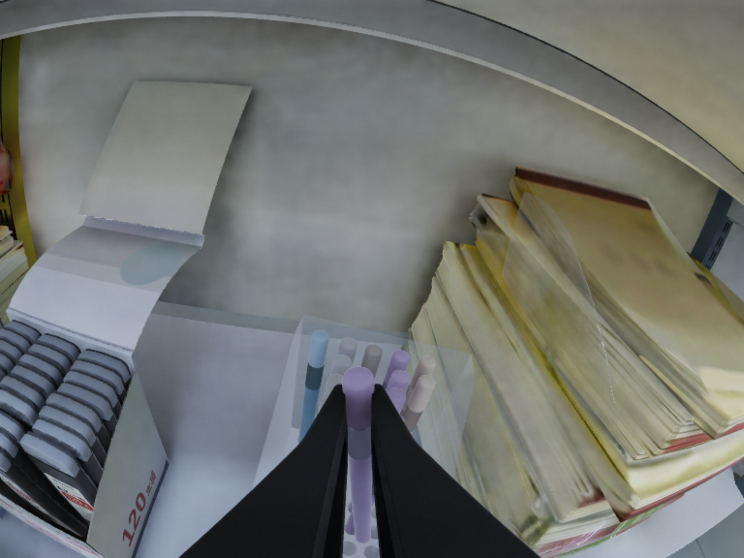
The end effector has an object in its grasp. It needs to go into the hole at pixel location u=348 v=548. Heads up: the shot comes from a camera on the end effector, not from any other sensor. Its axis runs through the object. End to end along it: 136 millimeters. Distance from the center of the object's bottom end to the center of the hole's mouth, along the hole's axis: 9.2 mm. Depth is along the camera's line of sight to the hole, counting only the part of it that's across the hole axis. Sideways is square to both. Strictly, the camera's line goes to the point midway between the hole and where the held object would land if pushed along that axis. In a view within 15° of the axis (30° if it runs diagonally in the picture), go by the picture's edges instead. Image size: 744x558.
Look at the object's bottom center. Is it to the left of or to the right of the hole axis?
Right

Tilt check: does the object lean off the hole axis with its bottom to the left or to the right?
Right

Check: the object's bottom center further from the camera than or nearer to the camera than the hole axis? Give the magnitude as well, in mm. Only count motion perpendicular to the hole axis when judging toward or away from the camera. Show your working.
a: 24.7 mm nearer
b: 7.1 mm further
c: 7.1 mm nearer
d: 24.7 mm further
Bottom at (363, 537), hole at (348, 548)
Gap along the axis ≈ 9.2 mm
Pushed straight in, it lands at (359, 541)
Its miss has a component of 11.1 px further from the camera
Scale that way ≈ 1.56 px/mm
Offset = 11.1 / 1.56 = 7.1 mm
So: b

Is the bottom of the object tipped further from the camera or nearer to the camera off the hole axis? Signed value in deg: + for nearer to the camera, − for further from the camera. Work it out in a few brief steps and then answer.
Bottom at (363, 537)
50 mm back along its center line: (361, 503)
If it were straight, that would be at (384, 502)
The difference has a component of 10.4 px nearer to the camera
At about 1.93 px/mm, that's 10.4 / 1.93 = 5.4 mm
Its top leans asin(5.4 / 50) = 6° that way, so its bottom points further from the camera
So: -6
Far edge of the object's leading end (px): (366, 531)
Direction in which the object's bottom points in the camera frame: [-0.01, 0.85, 0.53]
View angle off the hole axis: 19°
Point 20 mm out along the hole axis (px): (354, 537)
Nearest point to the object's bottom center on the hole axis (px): (351, 543)
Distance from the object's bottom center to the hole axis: 8.0 mm
